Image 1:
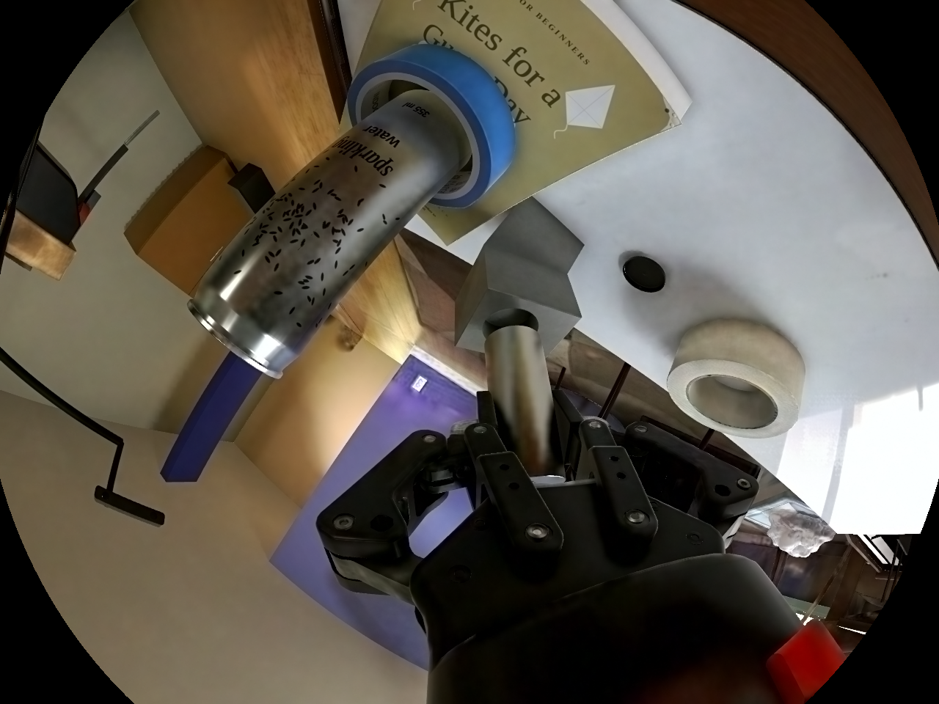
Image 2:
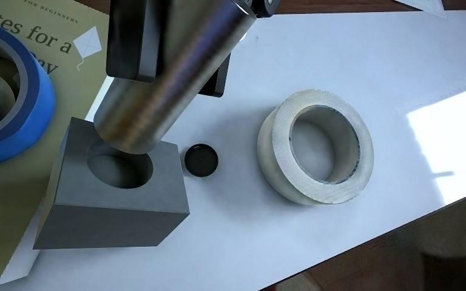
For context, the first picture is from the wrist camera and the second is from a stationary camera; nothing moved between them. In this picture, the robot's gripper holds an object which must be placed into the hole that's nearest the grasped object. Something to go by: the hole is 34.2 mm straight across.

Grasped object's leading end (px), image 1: (512, 343)
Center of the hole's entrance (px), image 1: (510, 328)
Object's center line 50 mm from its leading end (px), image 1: (524, 428)
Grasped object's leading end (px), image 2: (128, 128)
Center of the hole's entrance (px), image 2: (122, 161)
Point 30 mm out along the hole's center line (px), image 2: (146, 122)
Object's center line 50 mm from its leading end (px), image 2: (181, 49)
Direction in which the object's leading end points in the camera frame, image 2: [-0.64, 0.60, 0.48]
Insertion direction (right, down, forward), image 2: [-0.60, 0.64, 0.48]
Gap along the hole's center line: 17.8 mm
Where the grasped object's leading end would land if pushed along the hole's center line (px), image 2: (115, 151)
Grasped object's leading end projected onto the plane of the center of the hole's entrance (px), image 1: (509, 320)

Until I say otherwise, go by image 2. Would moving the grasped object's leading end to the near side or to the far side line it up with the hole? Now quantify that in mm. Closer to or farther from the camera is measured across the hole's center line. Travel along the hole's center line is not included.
Near side, 4.5 mm

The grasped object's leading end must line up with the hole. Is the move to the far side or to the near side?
Near side

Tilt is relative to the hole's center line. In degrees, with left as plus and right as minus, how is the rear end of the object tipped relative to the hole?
-3°
